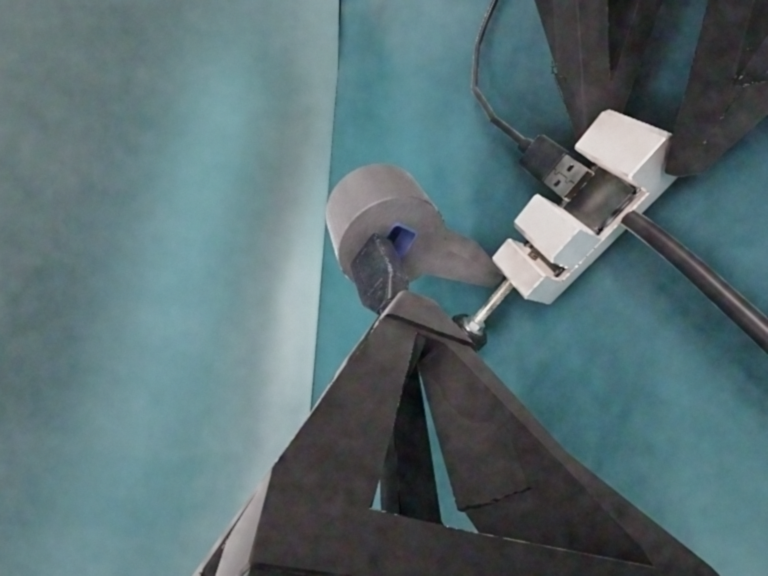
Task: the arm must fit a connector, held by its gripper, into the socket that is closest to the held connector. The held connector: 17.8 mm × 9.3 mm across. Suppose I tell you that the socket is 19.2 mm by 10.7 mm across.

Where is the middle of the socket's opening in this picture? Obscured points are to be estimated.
[393, 248]
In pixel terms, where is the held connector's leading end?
[370, 252]
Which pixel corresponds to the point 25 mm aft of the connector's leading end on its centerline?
[387, 297]
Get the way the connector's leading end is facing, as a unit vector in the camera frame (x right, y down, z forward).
[-0.26, -0.66, 0.71]
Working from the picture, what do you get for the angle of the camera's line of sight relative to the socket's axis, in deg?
40°
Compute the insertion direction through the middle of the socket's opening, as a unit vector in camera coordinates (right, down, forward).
[-0.27, -0.66, 0.70]
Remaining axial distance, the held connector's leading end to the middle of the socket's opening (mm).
1.5 mm
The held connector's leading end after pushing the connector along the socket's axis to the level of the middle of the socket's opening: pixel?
[369, 250]
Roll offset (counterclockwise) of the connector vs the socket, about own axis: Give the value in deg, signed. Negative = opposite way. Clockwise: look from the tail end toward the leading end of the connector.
-7
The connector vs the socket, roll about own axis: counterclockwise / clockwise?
clockwise
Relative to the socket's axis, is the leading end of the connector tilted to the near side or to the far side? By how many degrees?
far side, 1°
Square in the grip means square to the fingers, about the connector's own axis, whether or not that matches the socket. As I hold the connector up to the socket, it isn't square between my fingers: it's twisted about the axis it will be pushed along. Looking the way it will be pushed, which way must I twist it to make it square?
Counterclockwise
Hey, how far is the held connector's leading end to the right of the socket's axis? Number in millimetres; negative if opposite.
-9.0
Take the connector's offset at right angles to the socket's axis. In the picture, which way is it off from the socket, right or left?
left
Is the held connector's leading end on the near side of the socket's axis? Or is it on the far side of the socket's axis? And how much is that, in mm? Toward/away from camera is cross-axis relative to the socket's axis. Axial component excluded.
near side, 4.4 mm
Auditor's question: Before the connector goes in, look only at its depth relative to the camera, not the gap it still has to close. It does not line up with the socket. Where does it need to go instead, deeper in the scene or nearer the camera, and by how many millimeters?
Deeper in the scene, 4.4 mm
